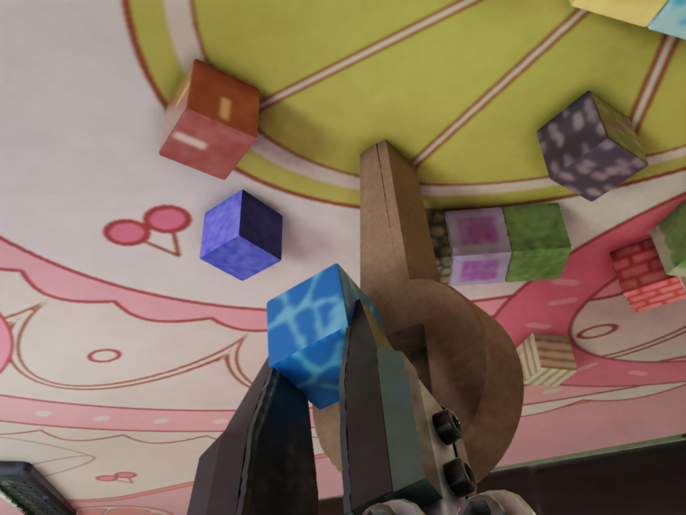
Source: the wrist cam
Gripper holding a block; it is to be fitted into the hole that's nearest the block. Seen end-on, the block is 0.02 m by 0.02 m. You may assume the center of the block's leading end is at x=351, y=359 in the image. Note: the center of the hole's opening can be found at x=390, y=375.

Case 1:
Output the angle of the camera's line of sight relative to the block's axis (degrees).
46 degrees
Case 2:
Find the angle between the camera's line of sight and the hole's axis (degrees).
40 degrees
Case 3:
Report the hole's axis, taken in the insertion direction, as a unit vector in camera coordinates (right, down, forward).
[0.63, 0.42, 0.65]
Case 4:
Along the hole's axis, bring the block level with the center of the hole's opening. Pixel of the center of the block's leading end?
x=380, y=374
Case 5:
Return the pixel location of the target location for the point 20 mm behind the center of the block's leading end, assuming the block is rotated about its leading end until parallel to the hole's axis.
x=292, y=330
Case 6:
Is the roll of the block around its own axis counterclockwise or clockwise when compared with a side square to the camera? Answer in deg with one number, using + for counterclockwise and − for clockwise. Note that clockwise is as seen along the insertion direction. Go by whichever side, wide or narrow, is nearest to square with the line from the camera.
-26
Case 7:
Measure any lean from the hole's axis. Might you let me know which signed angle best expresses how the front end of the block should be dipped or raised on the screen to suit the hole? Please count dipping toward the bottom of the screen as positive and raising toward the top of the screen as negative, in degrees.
-13°
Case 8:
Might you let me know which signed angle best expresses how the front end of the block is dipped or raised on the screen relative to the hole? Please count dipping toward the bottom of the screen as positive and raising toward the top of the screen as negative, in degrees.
+13°
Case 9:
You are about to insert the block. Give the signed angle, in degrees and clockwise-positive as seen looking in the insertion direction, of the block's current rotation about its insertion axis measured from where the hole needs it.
-13°
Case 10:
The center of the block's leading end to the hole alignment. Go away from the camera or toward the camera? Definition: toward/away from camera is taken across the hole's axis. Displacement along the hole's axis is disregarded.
Toward
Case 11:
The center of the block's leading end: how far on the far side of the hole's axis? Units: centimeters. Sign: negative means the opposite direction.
0.3
